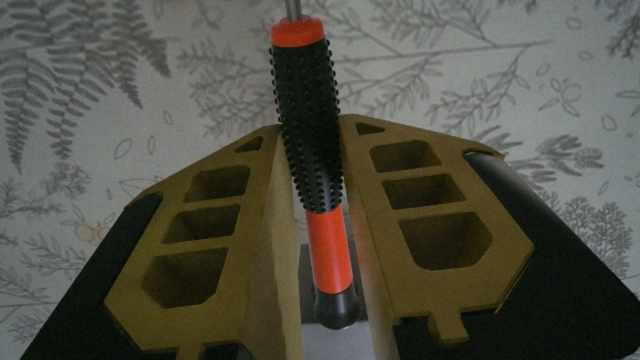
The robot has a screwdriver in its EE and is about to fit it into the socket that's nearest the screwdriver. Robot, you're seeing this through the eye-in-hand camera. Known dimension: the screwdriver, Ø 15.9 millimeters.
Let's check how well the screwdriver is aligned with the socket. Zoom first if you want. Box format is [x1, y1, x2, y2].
[240, 140, 460, 360]
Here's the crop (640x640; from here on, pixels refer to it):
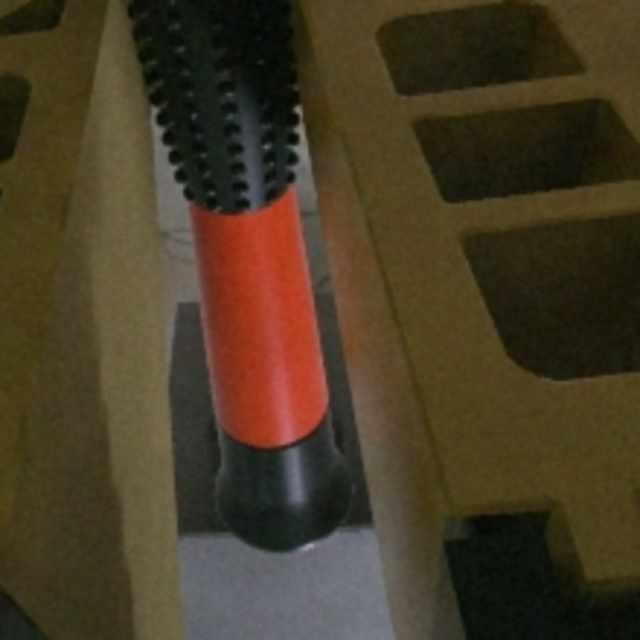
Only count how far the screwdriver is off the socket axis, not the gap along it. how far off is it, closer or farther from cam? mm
closer, 9.6 mm
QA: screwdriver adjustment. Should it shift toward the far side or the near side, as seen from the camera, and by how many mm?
Far side, 9.6 mm
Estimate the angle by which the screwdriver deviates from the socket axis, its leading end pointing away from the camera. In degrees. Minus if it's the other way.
3
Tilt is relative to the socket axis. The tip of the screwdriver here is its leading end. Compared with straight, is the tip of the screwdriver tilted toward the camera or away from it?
The tip is tilted 3° away from the camera.
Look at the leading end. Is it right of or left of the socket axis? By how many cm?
Right, 0.02 cm
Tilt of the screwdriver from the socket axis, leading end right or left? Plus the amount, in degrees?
0°
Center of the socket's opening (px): (273, 437)
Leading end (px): (285, 497)
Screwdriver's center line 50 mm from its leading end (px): (235, 162)
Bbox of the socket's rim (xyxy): [203, 383, 344, 495]
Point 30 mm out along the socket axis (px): (243, 249)
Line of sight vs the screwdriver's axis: 35°
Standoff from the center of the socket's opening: 0.05 cm
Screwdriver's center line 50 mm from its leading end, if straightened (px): (229, 145)
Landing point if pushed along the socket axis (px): (285, 500)
